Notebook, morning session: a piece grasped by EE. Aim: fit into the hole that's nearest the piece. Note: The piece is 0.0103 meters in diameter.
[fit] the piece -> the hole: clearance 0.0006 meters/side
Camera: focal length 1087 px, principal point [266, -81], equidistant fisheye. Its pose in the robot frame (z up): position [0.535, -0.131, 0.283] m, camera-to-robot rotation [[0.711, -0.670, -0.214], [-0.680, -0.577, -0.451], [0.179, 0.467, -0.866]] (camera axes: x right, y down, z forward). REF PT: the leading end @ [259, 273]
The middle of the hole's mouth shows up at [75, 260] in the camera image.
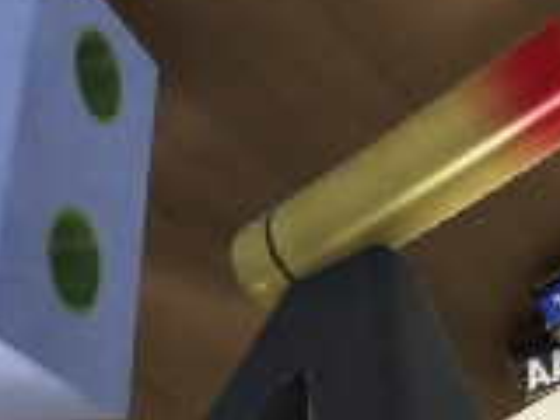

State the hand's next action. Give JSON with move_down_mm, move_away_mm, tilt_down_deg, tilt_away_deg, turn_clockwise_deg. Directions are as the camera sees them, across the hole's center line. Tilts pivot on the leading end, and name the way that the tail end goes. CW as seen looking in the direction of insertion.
{"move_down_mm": -3.7, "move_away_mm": -1.1, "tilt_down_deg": 19, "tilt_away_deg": 21, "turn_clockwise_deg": 0}

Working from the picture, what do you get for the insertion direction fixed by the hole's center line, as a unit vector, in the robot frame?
[-0.87, 0.39, -0.30]

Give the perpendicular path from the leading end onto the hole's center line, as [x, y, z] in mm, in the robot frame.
[1.9, 2.7, -2.0]

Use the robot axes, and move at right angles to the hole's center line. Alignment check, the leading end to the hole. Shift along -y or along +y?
+y
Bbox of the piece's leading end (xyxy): [224, 231, 293, 315]
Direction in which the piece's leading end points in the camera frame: [-0.68, 0.59, 0.45]
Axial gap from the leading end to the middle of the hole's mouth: 22.0 mm
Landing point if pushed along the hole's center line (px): [83, 291]
